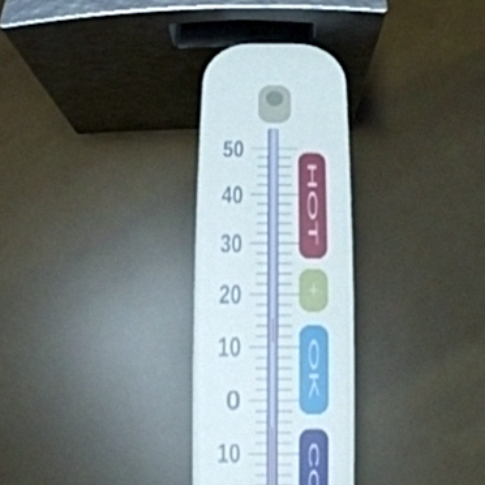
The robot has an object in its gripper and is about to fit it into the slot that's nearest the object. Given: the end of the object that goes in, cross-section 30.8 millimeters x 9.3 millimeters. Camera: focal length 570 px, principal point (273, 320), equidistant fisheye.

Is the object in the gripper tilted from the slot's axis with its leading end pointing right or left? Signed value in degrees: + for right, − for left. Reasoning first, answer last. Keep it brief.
Leading end at (274, 52)
50 mm back along its center line: (273, 266)
If it were straight, that would be at (272, 266)
The difference has a component of 1.2 px right
At about 5.03 px/mm, that's 1.2 / 5.03 = 0.2 mm
Its tail end leans asin(0.2 / 50) = 0° that way
Final answer: 0
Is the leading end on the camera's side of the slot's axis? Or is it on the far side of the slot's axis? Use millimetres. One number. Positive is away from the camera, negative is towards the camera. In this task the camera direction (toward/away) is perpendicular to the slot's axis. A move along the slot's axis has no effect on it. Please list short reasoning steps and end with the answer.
Leading end at (274, 52), slot at (242, 33)
Gap along the axis ≈ 2.8 mm
Pushed straight in, it lands at (274, 42)
Its miss has a component of 8.6 px away from the camera
Scale that way ≈ 2.47 px/mm
Offset = 8.6 / 2.47 = 3.5 mm
Final answer: 3.5
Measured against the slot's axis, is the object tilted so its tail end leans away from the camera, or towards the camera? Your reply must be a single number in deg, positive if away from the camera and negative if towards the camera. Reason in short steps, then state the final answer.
Leading end at (274, 52)
50 mm back along its center line: (273, 266)
If it were straight, that would be at (272, 266)
The difference has a component of 0.1 px towards the camera
At about 1.08 px/mm, that's 0.1 / 1.08 = 0.1 mm
Its tail end leans asin(0.1 / 50) = 0° that way
Final answer: 0
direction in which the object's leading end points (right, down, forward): [0.00, -0.99, 0.12]
